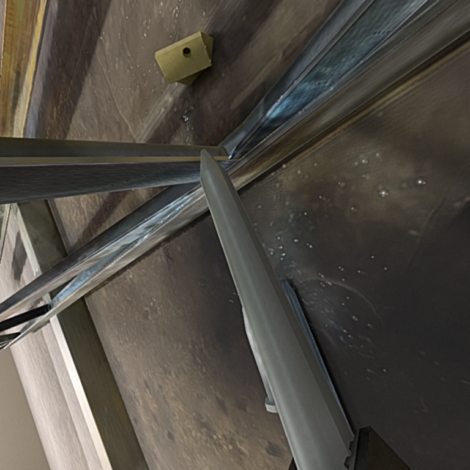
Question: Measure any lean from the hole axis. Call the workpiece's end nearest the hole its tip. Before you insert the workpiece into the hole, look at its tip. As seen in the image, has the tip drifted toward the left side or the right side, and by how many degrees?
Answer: The left side, 6.8 degrees

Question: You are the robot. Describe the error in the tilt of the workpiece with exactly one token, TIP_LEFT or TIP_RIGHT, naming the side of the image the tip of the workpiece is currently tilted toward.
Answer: TIP_LEFT

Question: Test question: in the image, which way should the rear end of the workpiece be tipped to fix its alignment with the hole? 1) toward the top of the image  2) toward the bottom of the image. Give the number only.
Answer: 2
